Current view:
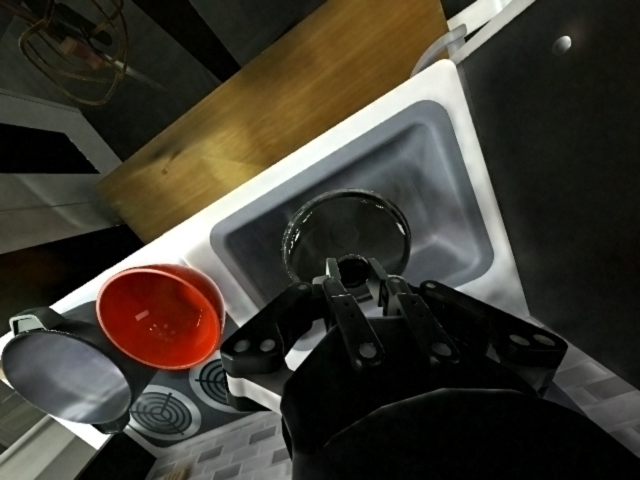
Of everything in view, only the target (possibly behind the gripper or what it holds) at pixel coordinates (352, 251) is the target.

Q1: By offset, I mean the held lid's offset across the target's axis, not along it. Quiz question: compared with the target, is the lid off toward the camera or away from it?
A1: Toward it
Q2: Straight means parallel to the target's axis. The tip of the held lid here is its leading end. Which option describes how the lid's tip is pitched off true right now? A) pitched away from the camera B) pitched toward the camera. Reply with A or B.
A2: B
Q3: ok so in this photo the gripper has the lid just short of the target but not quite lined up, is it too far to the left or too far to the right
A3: too far to the left
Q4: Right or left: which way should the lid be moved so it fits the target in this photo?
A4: right
